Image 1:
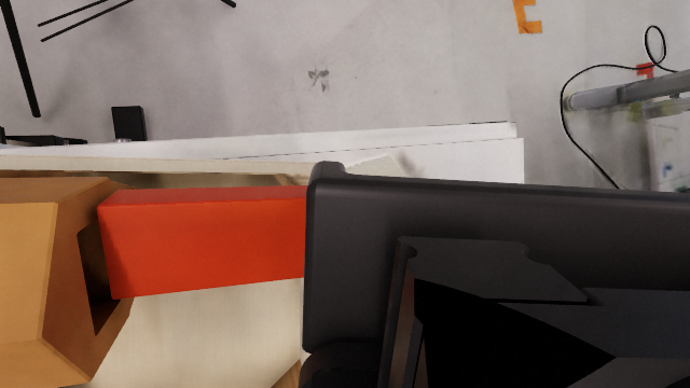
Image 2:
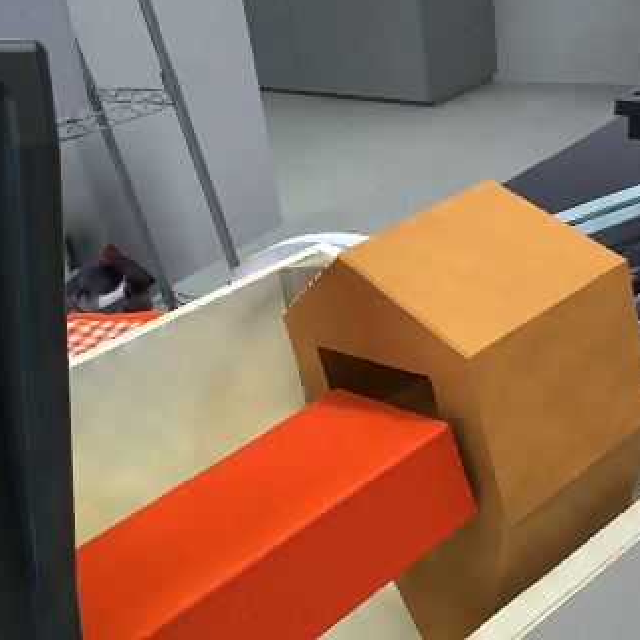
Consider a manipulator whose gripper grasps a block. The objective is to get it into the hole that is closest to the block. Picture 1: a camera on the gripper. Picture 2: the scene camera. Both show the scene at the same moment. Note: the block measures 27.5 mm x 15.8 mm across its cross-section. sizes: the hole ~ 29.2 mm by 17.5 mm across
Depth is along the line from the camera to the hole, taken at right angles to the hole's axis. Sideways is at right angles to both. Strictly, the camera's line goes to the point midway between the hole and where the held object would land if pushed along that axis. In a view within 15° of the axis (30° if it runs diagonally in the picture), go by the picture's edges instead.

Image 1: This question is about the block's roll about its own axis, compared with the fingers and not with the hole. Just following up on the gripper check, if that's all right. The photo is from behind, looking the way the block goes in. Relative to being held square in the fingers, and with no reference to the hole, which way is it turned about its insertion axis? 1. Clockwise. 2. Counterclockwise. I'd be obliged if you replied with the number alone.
1

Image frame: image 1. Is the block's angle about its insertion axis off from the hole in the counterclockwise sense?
Yes.

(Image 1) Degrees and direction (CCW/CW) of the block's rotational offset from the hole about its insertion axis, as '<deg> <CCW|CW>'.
2 CCW

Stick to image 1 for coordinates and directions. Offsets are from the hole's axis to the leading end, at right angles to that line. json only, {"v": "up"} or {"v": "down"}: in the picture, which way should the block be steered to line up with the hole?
{"v": "down"}

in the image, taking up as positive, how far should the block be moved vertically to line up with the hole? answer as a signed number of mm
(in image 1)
-8 mm

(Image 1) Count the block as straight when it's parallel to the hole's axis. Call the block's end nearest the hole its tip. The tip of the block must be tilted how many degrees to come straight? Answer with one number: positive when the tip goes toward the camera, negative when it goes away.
-2°

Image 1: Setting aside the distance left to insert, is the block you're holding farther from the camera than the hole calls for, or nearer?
Farther

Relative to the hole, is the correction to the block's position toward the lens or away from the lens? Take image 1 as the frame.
Toward the lens

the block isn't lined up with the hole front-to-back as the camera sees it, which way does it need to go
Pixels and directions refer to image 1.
forward, toward the camera
